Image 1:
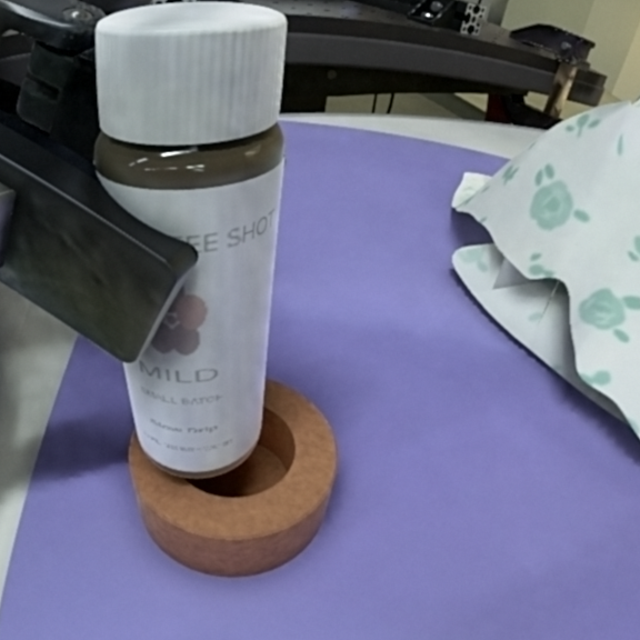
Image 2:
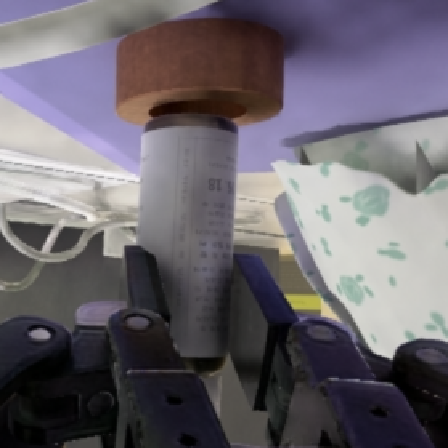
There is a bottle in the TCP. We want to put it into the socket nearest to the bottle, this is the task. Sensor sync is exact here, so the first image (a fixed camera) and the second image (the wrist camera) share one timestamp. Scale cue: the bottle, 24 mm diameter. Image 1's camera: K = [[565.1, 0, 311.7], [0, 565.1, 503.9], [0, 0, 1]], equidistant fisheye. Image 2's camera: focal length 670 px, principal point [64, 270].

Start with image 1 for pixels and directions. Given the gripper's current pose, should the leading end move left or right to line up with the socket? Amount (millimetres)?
7 mm right

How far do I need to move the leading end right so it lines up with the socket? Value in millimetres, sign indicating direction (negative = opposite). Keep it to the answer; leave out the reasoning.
7

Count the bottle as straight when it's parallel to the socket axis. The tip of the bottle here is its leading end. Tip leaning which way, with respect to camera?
Away from the camera.

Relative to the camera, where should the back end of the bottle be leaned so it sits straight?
Away from the camera

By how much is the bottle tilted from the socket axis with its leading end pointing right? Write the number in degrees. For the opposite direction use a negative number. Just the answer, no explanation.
1
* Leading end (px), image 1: [199, 432]
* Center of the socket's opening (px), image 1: [233, 445]
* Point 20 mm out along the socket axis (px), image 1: [235, 374]
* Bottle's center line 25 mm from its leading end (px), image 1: [194, 337]
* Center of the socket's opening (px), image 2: [197, 112]
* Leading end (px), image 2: [190, 122]
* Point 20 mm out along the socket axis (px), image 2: [195, 188]
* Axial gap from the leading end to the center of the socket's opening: 4 mm
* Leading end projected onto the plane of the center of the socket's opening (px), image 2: [191, 106]
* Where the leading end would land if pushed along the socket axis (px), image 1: [200, 446]

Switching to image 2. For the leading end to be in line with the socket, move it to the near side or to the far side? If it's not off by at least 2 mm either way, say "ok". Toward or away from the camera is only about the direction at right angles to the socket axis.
Far side

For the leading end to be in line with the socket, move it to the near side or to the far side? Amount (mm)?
7 mm to the far side
